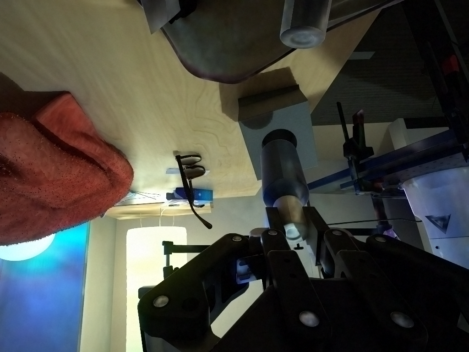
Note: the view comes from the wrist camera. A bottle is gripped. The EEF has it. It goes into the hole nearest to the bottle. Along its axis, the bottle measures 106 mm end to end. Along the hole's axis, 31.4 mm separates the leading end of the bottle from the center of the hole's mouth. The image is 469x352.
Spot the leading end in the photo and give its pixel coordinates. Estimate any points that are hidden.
[278, 154]

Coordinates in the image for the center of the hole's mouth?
[279, 145]

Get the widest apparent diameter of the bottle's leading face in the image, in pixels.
36 px

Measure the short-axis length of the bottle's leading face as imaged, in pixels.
30 px

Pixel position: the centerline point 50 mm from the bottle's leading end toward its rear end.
[284, 183]

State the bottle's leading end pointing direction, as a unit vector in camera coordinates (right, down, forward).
[0.05, -0.55, 0.83]

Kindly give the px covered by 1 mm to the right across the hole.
0.9

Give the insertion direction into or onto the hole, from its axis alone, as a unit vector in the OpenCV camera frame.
[0.04, -0.54, 0.84]

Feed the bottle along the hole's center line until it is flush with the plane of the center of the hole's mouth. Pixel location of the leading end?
[275, 141]

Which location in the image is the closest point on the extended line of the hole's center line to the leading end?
[282, 158]

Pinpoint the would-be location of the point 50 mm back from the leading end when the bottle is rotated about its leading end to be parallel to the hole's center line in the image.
[285, 183]

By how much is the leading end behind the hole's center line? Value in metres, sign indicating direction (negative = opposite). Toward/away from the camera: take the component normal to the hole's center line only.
-0.006

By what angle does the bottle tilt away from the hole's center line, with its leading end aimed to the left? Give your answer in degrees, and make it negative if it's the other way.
-1
